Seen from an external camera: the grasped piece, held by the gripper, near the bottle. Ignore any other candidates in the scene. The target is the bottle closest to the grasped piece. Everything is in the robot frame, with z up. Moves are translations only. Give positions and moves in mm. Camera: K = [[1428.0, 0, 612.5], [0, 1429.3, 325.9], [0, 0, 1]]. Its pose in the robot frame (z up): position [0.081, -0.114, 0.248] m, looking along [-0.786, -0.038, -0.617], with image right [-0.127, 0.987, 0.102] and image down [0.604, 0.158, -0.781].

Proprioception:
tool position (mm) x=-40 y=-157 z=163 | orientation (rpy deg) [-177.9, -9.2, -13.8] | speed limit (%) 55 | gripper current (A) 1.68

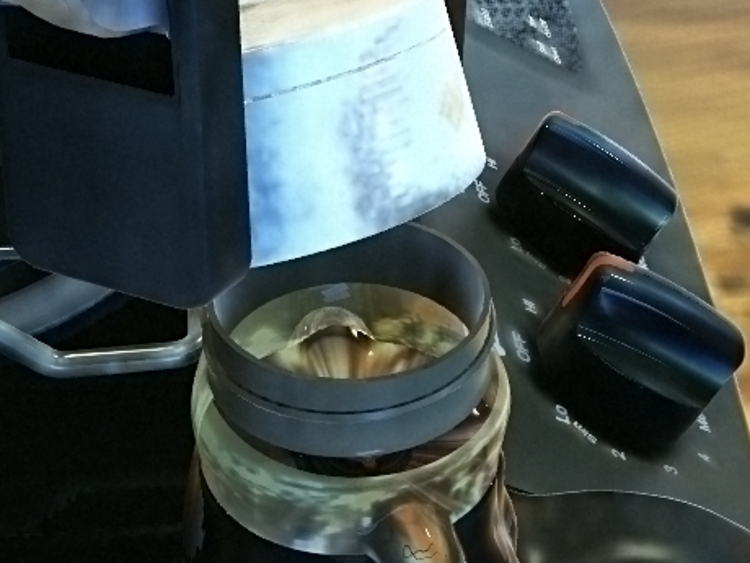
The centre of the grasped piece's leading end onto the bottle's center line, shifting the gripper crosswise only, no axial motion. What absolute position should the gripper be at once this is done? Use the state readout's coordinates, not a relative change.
x=-51 y=-154 z=163

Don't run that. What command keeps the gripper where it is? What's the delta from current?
x=0 y=0 z=0
